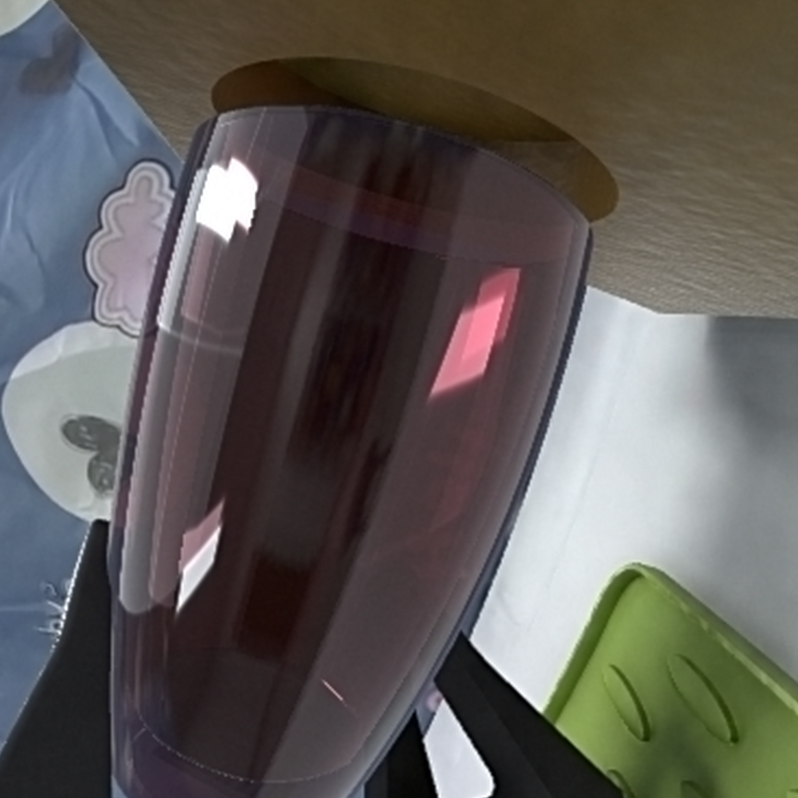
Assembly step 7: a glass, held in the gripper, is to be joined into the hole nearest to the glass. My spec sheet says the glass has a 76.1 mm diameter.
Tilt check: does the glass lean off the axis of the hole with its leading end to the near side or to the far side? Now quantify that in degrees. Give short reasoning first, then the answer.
If it were straight, the glass would be seen about 77° from end-on
It's seen about 73° from end-on
Its tail end leans 77 - 73 = 4° to the near side, so its leading end points to the far side
Answer: 4° to the far side
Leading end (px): [390, 200]
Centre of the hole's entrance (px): [412, 156]
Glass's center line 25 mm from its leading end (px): [356, 327]
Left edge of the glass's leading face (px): [198, 156]
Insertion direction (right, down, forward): [0.26, -0.96, -0.13]
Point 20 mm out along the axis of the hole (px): [386, 256]
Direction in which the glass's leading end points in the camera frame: [0.26, -0.96, -0.06]
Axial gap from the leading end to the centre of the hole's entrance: 9.2 mm
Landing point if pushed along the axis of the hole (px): [402, 155]
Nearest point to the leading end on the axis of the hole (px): [400, 201]
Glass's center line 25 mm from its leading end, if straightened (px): [355, 327]
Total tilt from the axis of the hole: 4°
